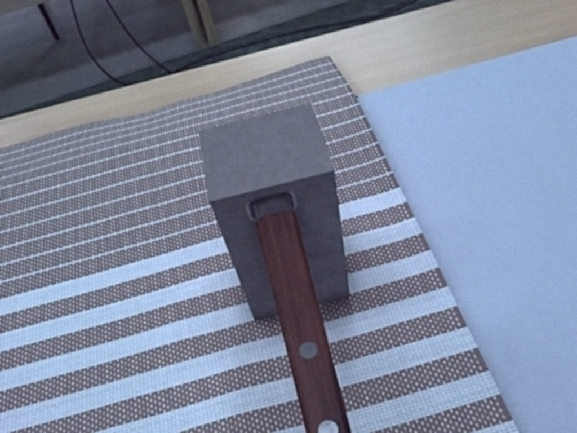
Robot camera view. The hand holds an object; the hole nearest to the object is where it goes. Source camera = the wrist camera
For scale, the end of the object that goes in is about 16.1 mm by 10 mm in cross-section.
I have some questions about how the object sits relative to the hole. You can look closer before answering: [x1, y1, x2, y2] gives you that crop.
[180, 170, 370, 360]
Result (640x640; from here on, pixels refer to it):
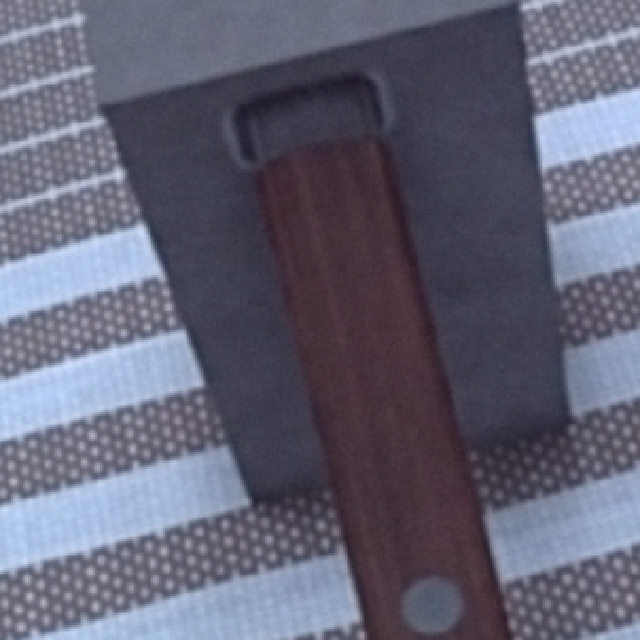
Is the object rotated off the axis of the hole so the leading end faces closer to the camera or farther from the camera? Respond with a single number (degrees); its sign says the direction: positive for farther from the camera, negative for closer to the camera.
0
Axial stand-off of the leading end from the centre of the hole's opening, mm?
2.8 mm
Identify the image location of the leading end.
(322, 164)
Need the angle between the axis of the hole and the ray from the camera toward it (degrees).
49
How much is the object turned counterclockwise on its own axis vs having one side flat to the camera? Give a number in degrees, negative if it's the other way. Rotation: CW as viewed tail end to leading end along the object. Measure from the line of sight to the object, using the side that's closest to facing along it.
-1
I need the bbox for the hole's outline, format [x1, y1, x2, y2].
[230, 76, 384, 162]
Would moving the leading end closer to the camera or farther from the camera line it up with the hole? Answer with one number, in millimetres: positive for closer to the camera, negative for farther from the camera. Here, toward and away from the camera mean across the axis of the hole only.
5.1
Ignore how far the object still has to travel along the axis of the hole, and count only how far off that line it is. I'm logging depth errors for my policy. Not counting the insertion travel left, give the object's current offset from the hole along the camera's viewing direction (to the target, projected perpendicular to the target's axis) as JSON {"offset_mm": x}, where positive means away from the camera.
{"offset_mm": 5.1}
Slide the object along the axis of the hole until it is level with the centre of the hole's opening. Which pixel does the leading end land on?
(318, 146)
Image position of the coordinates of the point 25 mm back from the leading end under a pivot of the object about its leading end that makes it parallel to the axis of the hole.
(364, 335)
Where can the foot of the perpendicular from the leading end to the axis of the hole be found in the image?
(312, 138)
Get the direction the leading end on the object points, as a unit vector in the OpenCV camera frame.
[-0.20, -0.74, 0.64]
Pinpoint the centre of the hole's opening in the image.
(308, 120)
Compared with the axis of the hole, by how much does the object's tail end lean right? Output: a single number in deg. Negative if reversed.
0
